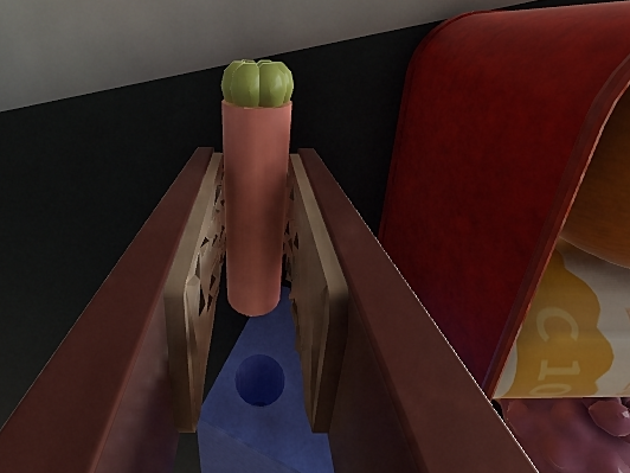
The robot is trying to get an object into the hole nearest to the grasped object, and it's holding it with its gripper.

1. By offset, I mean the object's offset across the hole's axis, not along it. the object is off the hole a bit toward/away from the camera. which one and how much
toward, 2 mm

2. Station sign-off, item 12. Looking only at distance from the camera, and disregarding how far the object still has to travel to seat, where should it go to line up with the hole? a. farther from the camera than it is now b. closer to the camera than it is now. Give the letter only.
a

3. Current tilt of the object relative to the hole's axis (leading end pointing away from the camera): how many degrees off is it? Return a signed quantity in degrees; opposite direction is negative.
0

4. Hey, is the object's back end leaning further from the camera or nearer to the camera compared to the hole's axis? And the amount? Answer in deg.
0 degrees
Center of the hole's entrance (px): [259, 378]
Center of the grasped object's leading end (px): [253, 298]
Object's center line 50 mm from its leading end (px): [257, 90]
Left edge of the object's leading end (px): [227, 298]
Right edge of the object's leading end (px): [279, 299]
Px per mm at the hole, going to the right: 3.6
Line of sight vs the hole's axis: 33 degrees
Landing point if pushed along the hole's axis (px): [253, 385]
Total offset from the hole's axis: 0.3 cm
